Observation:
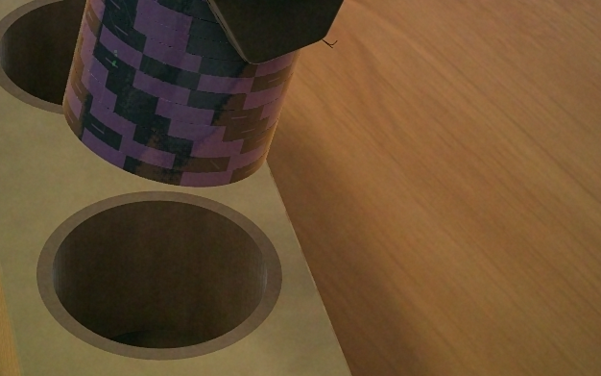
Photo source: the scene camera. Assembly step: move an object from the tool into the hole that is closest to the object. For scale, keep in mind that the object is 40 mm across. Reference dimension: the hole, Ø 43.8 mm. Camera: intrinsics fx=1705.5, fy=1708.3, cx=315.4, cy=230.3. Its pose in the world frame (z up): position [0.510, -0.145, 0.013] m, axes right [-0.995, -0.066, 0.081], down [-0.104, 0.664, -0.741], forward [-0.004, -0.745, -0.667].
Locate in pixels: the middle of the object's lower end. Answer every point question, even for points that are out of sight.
(166, 123)
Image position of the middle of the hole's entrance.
(160, 271)
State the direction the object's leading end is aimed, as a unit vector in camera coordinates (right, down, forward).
[-0.28, 0.78, 0.56]
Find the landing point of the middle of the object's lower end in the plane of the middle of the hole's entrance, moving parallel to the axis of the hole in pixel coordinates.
(162, 270)
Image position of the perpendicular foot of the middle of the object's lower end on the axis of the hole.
(164, 124)
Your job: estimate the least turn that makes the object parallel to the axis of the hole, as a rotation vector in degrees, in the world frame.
[-7, 11, 0]
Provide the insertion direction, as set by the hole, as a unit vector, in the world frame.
[0.00, 0.00, -1.00]
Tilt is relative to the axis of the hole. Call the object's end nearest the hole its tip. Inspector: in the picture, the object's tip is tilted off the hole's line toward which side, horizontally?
Left
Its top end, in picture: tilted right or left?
right
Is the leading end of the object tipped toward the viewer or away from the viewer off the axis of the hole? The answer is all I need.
Toward
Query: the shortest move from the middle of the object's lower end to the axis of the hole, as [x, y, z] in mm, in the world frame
[0.5, 0.4, 0.0]
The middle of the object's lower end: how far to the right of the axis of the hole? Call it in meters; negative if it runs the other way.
+0.0005
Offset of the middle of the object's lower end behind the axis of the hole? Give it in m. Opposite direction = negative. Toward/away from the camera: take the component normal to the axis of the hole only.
+0.0003
